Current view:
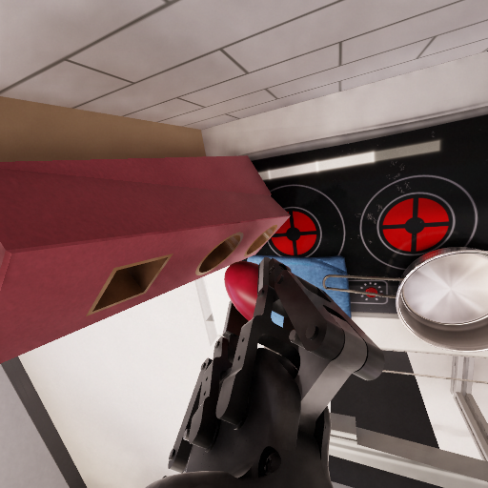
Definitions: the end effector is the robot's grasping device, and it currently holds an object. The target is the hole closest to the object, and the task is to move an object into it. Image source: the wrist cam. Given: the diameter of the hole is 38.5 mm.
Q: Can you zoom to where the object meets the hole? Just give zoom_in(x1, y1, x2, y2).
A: zoom_in(170, 210, 280, 320)
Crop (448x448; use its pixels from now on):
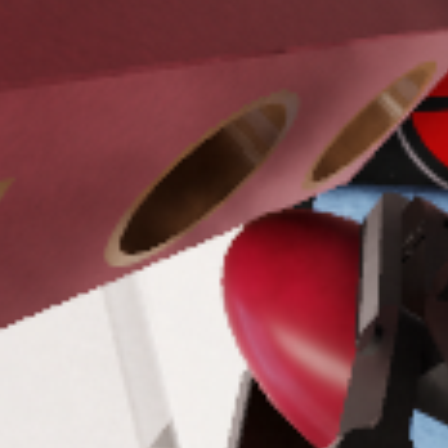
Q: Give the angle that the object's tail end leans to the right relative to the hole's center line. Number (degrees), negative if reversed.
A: 6
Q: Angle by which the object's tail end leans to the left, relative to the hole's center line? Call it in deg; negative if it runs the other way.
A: -6
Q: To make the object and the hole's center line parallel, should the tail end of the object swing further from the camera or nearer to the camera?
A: Nearer
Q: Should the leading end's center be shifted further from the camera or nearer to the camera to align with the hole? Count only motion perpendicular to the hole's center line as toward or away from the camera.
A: Nearer
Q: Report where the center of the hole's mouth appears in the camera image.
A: [206, 180]
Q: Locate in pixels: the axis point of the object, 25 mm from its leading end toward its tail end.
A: [337, 321]
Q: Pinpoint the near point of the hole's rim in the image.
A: [185, 156]
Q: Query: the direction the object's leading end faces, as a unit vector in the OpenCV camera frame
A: [-0.75, -0.66, 0.08]
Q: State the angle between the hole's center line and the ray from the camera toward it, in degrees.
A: 75 degrees
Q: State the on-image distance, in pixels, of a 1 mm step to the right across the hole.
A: 5.6
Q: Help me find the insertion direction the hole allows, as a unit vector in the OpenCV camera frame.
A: [-0.67, -0.71, 0.23]
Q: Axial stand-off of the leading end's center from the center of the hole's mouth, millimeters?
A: 8.2 mm
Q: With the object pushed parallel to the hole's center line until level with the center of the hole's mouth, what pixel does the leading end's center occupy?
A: [209, 200]
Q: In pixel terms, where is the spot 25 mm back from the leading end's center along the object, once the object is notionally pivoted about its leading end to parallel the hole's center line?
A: [327, 332]
